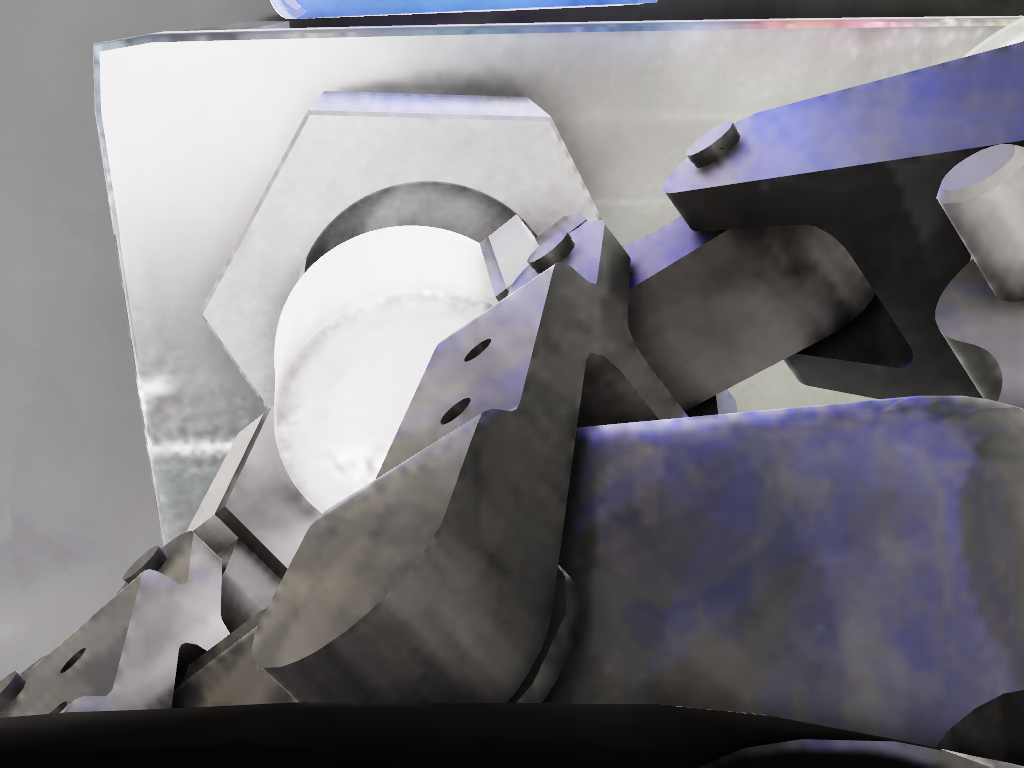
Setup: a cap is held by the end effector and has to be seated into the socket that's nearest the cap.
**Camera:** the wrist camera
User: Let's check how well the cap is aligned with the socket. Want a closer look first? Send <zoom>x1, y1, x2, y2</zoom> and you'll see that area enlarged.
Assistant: <zoom>150, 40, 640, 530</zoom>
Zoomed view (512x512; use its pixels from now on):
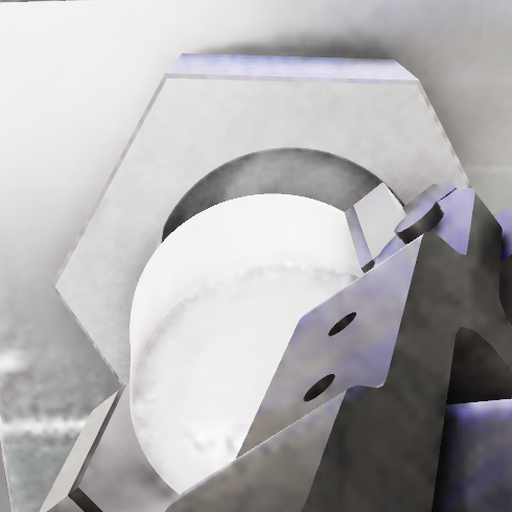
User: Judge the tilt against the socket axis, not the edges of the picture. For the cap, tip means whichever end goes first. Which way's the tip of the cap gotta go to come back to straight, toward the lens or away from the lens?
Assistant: Away
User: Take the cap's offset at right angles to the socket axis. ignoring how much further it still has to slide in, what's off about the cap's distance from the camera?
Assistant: it's too far
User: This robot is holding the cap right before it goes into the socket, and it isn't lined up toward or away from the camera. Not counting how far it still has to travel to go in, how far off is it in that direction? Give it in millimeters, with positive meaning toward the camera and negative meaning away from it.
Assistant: -4.3 mm
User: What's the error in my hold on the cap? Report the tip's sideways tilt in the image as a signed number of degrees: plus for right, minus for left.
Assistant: -4°
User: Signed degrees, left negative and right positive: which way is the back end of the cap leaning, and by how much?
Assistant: +4°
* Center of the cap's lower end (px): (272, 326)
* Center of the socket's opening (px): (292, 287)
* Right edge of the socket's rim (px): (430, 282)
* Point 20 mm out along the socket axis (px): (296, 333)
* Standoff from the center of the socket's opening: 0.0050 m
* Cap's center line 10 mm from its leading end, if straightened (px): (272, 351)
